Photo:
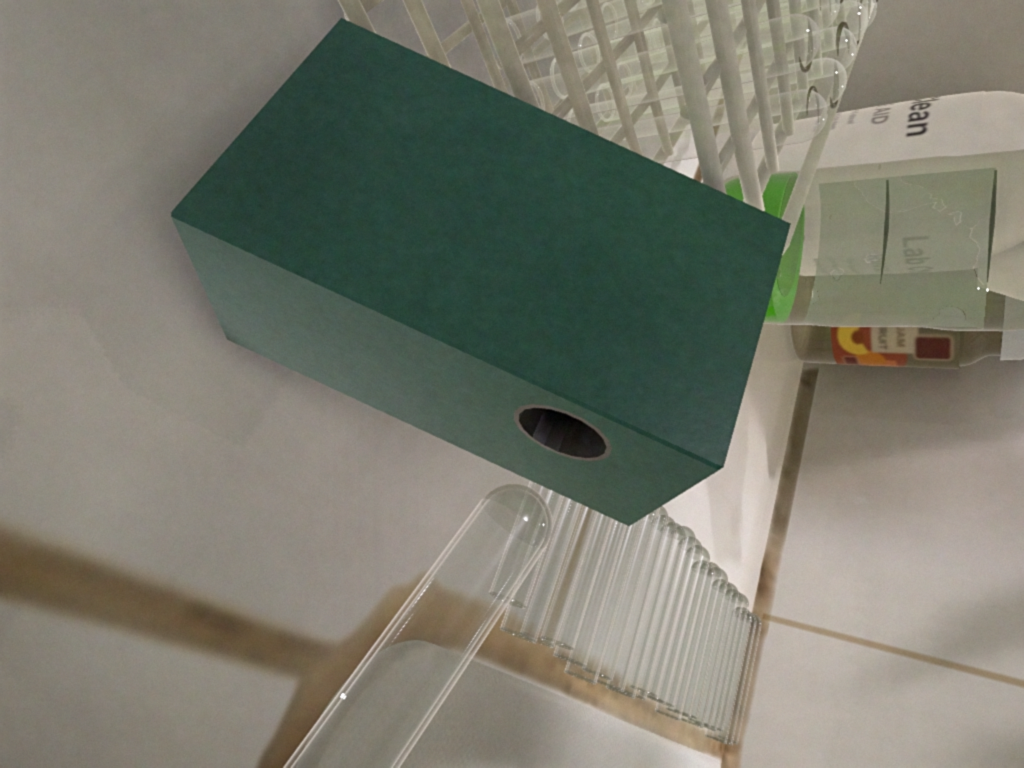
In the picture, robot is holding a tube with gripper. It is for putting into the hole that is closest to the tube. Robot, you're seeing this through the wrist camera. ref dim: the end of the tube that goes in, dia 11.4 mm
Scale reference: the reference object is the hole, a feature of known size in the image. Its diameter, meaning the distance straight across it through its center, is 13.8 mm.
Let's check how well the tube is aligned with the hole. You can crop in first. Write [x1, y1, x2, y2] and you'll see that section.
[280, 300, 740, 760]
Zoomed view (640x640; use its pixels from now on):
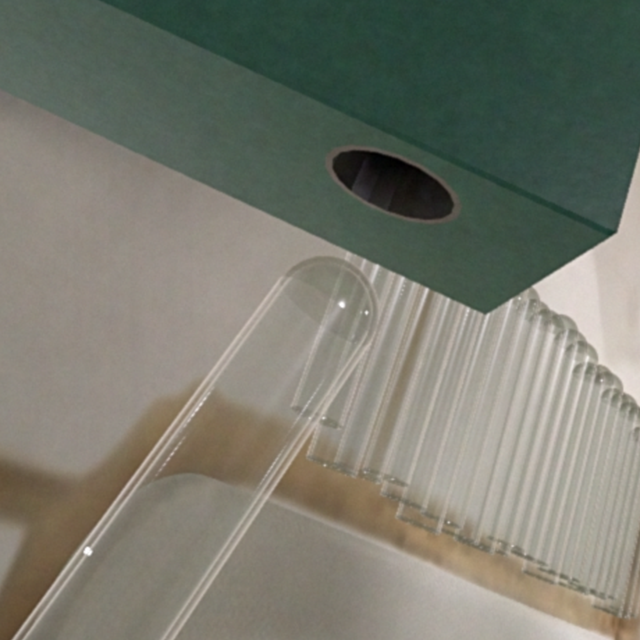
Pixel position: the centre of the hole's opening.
(391, 186)
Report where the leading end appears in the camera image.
(354, 267)
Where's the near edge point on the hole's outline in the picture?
(402, 160)
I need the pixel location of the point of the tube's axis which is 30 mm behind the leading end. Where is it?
(175, 524)
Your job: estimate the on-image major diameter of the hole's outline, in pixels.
131 px
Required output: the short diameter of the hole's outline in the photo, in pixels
53 px
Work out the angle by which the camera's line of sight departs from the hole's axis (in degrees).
66°
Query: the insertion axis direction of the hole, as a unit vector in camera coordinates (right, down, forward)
[0.38, -0.81, 0.44]
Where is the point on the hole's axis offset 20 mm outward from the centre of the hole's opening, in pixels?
(319, 361)
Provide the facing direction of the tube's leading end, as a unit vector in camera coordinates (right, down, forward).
[0.57, -0.72, 0.41]
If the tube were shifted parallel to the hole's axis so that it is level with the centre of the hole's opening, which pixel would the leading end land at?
(383, 197)
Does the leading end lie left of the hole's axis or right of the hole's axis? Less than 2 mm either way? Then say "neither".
neither
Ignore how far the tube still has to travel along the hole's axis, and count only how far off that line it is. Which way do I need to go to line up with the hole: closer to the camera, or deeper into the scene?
Closer to the camera.
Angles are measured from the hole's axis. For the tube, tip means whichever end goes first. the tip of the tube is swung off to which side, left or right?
right
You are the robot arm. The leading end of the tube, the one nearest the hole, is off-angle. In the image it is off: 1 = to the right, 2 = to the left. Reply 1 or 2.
1
